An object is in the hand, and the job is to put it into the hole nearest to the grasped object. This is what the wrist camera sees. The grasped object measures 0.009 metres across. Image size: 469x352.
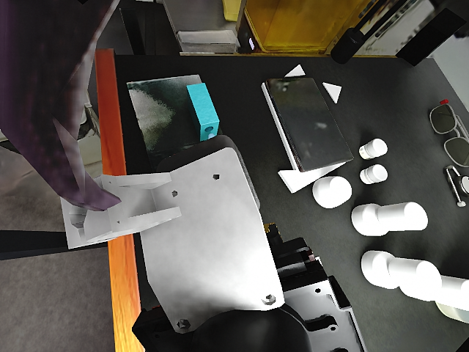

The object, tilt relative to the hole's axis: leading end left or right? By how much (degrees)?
Hard to tell from this view: probably between 13 deg left and 19 deg right. A closer look or another angle would help.
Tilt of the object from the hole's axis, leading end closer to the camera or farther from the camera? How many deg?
Unclear from this view: somewhere between 17 deg closer and 15 deg farther. I'd look again from closer, or from another side.
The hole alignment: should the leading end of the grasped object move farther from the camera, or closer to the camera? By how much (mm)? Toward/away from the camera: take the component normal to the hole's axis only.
Hard to tell from this view: probably between 2 mm closer and 8 mm farther. A closer look or another angle would help.
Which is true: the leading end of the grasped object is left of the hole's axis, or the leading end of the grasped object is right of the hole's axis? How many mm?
left, 1 mm
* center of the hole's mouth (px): [209, 129]
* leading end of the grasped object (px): [210, 135]
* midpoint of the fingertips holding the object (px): [247, 233]
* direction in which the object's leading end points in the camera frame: [-0.35, -0.92, 0.19]
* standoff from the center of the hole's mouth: 9 mm
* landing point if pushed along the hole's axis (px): [208, 127]
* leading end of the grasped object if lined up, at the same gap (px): [211, 136]
